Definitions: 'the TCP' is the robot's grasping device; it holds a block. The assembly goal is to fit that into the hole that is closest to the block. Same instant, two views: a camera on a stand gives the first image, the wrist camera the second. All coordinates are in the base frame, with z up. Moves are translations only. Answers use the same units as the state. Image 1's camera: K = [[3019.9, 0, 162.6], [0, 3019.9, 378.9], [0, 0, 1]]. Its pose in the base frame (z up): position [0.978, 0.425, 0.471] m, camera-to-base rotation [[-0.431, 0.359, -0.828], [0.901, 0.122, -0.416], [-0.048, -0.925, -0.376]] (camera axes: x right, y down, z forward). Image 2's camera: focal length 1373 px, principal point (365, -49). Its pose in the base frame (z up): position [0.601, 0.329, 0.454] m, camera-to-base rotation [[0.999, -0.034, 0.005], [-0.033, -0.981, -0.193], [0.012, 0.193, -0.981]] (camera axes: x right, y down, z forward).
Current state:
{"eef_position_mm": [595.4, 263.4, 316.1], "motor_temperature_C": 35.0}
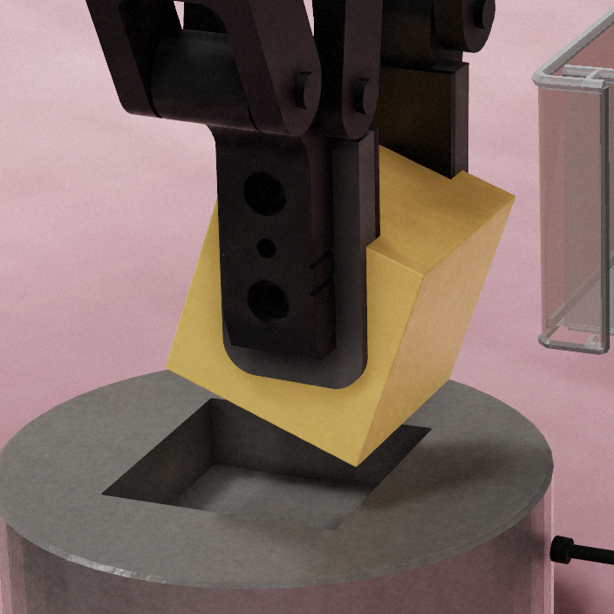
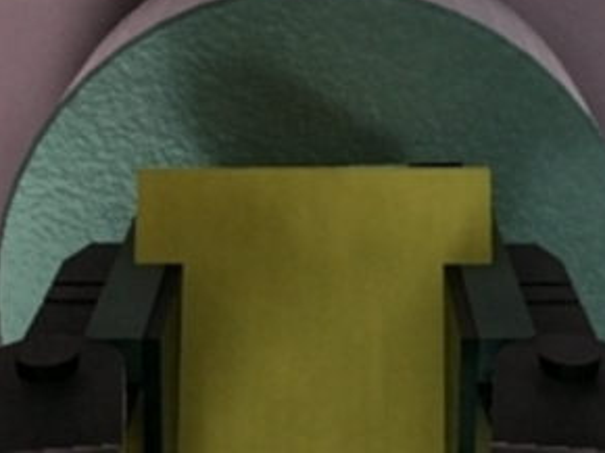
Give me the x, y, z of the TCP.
[595.4, 263.4, 316.1]
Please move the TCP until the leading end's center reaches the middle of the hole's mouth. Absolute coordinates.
[595.4, 256.3, 300.9]
